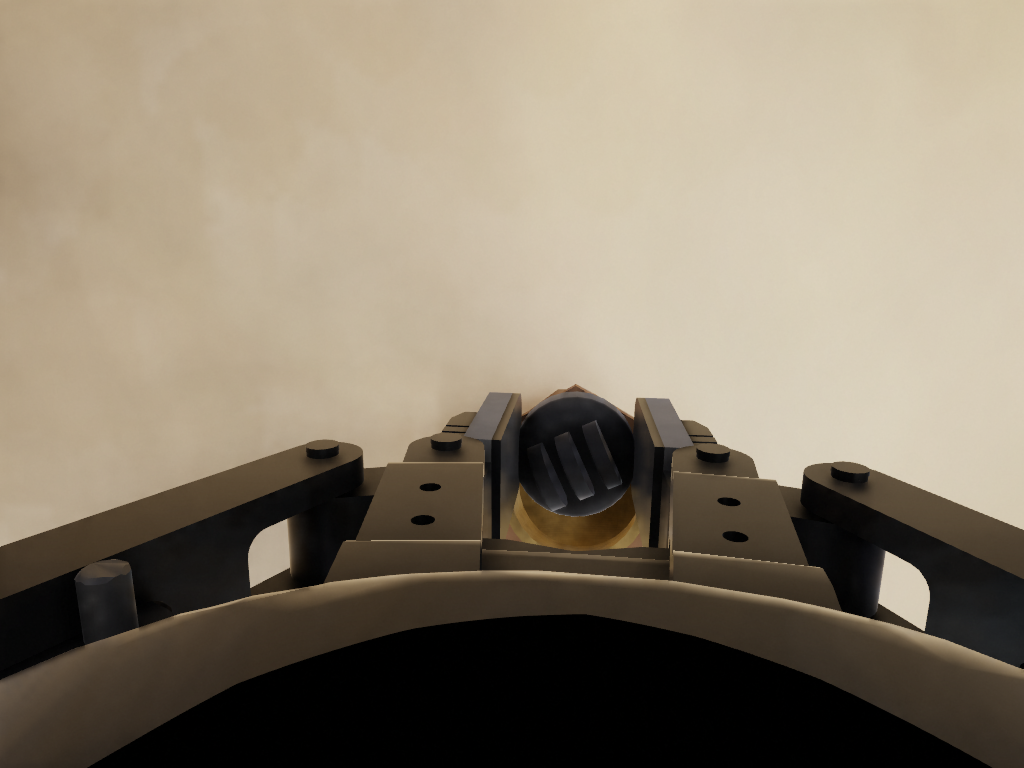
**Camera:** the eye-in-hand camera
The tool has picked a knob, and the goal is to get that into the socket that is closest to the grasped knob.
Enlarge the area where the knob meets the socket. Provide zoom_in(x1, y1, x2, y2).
zoom_in(350, 270, 750, 670)
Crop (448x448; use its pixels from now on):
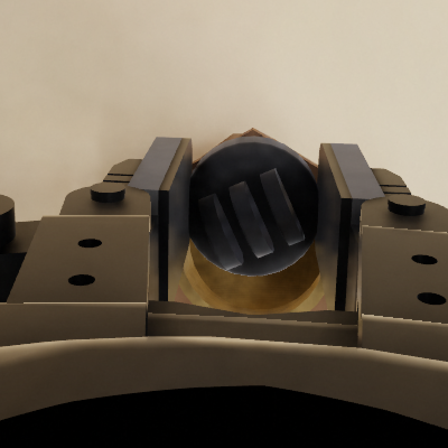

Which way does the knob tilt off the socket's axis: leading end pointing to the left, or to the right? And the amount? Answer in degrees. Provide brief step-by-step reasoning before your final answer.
Leading end at [252, 199]
20 mm back along its center line: [251, 228]
If it were straight, that would be at [241, 204]
The difference has a component of 9.3 px to the right
At about 5.58 px/mm, that's 9.3 / 5.58 = 1.7 mm
Its rear end leans asin(1.7 / 20) = 5° that way, so its leading end points to the left
=> Left, 5°

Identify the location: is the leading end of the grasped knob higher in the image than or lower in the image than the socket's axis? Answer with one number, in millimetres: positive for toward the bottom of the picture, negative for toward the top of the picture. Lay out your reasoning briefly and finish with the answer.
Leading end at [252, 199], socket at [251, 246]
Gap along the axis ≈ 4.1 mm
Pushed straight in, it lands at [253, 198]
Its miss has a component of 47.1 px toward the top of the picture
Scale that way ≈ 4.8 px/mm
Offset = 47.1 / 4.8 = 9.8 mm
=> -9.8

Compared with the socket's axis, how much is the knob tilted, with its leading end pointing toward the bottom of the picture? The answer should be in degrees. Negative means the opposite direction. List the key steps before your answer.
Leading end at [252, 199]
20 mm back along its center line: [251, 228]
If it were straight, that would be at [241, 204]
The difference has a component of 24.1 px toward the bottom of the picture
At about 5.61 px/mm, that's 24.1 / 5.61 = 4.3 mm
Its rear end leans asin(4.3 / 20) = 12° that way, so its leading end points toward the top of the picture
=> -12
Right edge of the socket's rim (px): [327, 247]
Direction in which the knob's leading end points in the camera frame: [0.10, -0.17, 0.98]
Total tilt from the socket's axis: 13°
